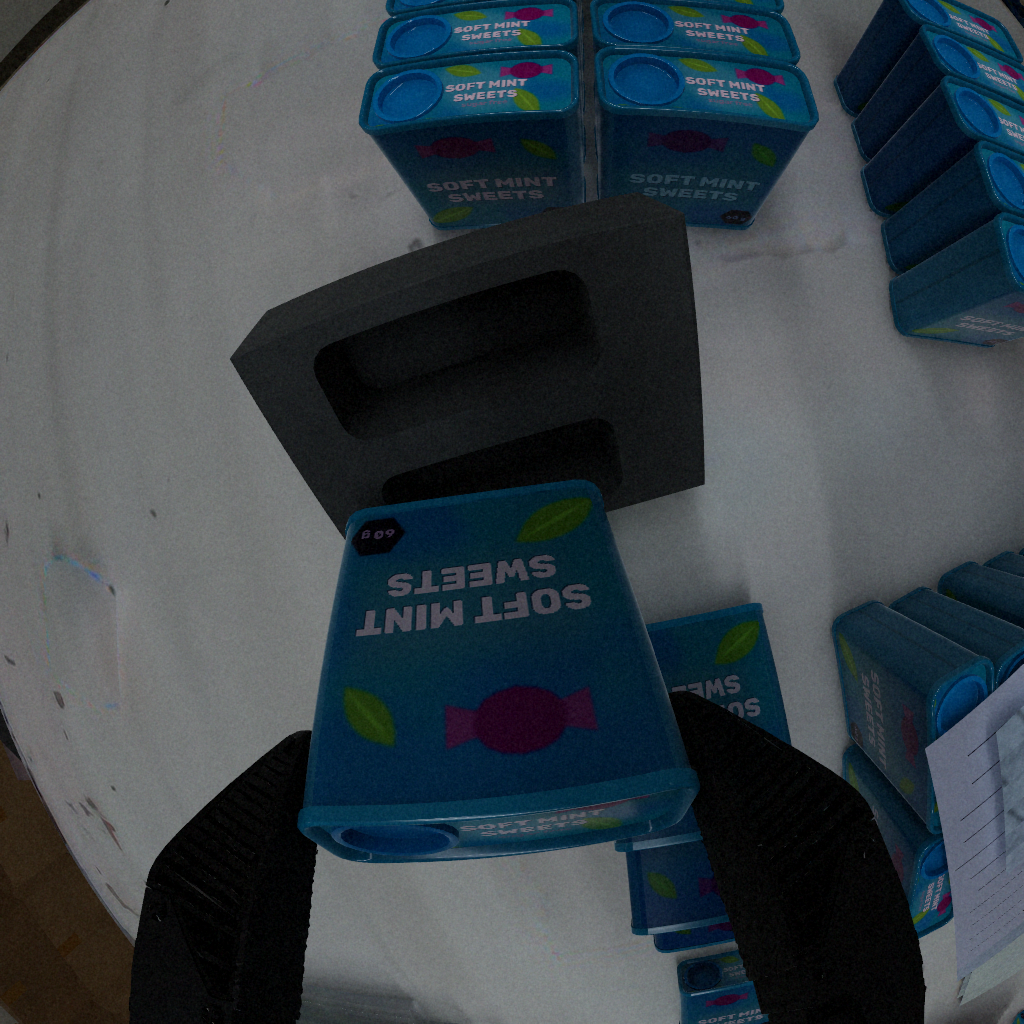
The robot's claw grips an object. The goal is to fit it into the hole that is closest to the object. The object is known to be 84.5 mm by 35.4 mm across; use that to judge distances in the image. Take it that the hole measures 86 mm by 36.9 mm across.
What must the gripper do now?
Swing the object's tail end 4° to the far side, pivoting on its leading end. Turn it 10° counterclockwise, as seen from its tail end. Shift the object 11.7 mm right and 2.5 mm to the near side. Then slide it straight in.
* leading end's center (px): (476,535)
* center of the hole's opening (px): (504,486)
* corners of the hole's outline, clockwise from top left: (373,482), (612,412), (625,491), (413,549)
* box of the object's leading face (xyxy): [340, 476, 601, 586]
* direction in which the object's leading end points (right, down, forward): [-0.10, -0.63, 0.77]
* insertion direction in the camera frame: [-0.11, -0.67, 0.73]
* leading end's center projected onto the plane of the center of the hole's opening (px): (472,495)
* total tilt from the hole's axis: 4°
